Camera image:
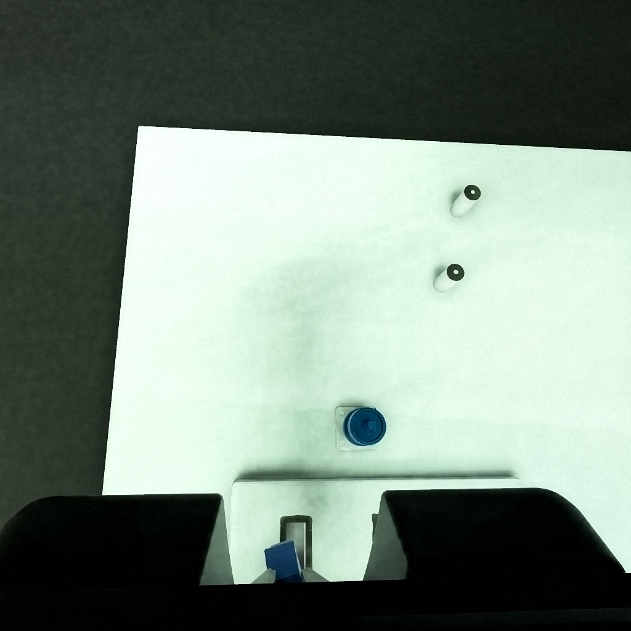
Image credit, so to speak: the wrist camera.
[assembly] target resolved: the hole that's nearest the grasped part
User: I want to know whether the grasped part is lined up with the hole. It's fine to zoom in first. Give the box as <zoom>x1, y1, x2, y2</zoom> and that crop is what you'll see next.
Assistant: <zoom>230, 500, 350, 620</zoom>
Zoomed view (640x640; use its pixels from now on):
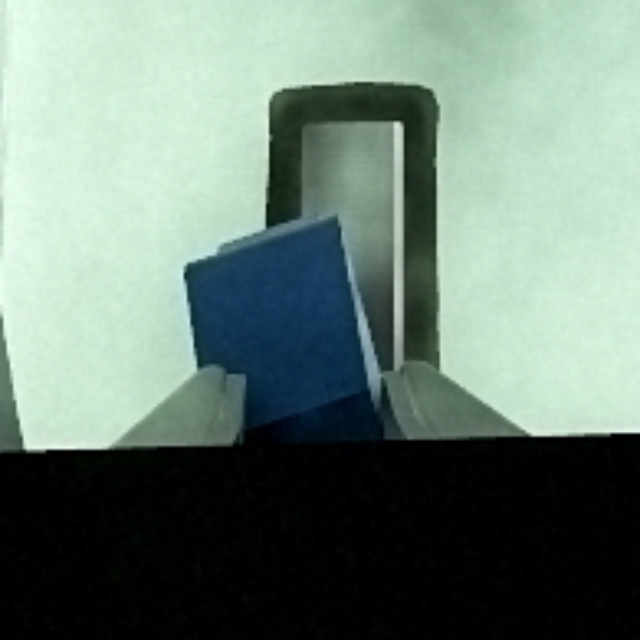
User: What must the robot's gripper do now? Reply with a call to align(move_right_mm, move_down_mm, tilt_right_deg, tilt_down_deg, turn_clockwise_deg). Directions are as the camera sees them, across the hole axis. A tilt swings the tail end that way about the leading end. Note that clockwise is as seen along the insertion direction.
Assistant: align(3.9, -2.3, 1, 0, 16)
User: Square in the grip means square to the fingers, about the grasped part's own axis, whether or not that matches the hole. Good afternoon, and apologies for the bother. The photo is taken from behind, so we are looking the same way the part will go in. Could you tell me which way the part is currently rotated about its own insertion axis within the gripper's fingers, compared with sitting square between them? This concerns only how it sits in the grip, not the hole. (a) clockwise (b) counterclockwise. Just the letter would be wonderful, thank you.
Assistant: b
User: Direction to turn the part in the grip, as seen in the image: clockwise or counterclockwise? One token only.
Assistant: clockwise
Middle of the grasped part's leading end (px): (306, 380)
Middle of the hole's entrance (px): (352, 269)
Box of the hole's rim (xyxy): [297, 120, 405, 421]
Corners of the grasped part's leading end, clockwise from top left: (217, 245), (317, 212), (397, 519), (295, 554)
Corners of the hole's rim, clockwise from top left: (301, 122), (405, 120), (404, 418), (297, 421)
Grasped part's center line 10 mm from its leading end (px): (309, 426)
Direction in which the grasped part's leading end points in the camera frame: [-0.07, 0.24, 0.97]
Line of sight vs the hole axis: 11.9°
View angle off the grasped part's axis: 13.9°
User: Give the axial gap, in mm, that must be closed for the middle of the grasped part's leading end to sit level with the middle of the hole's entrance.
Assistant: Can't tell exactly when looking along the axis: probably 2 to 23 mm. A look from the side would settle it.
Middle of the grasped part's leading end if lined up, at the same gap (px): (369, 339)
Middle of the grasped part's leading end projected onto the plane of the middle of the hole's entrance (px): (296, 306)
